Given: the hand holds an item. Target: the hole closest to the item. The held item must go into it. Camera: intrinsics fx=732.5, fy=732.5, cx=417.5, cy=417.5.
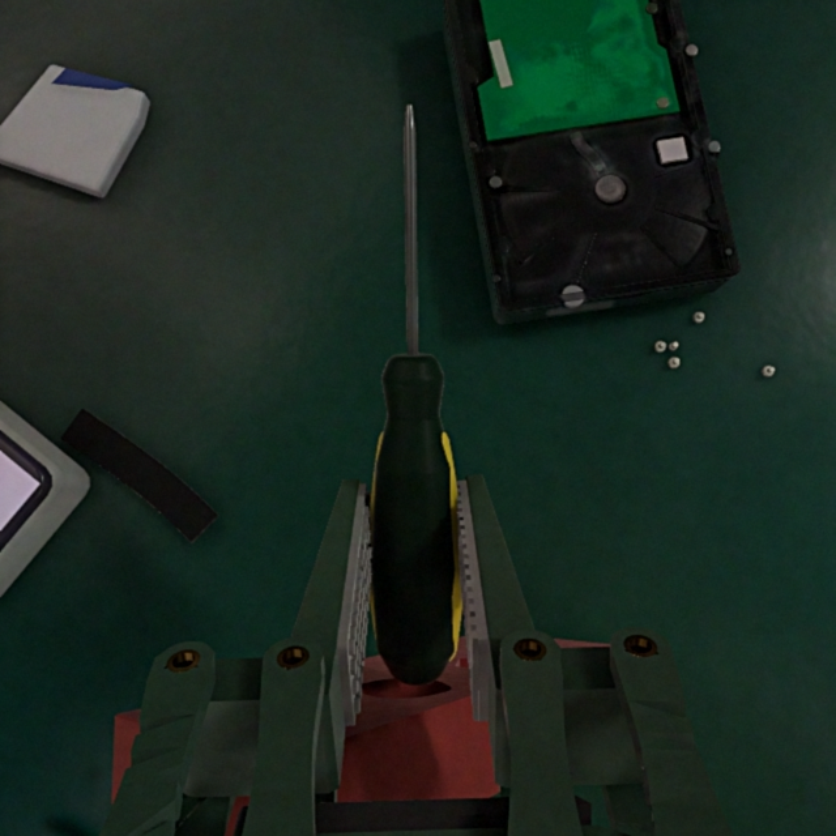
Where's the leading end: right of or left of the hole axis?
Right

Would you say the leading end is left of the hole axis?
No

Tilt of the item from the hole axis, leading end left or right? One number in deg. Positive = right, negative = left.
0

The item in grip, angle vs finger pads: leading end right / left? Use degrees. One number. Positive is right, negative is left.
-2

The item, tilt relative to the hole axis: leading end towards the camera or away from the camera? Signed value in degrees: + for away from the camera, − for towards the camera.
+18

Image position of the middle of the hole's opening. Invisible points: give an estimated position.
(403, 687)

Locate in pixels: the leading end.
(416, 677)

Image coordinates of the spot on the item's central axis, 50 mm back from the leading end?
(415, 510)

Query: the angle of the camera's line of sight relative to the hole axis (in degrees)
78°

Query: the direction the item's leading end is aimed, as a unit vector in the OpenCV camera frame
[0.01, 0.98, 0.19]

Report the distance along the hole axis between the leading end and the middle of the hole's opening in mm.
2.4 mm

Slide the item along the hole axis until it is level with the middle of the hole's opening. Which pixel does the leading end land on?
(416, 685)
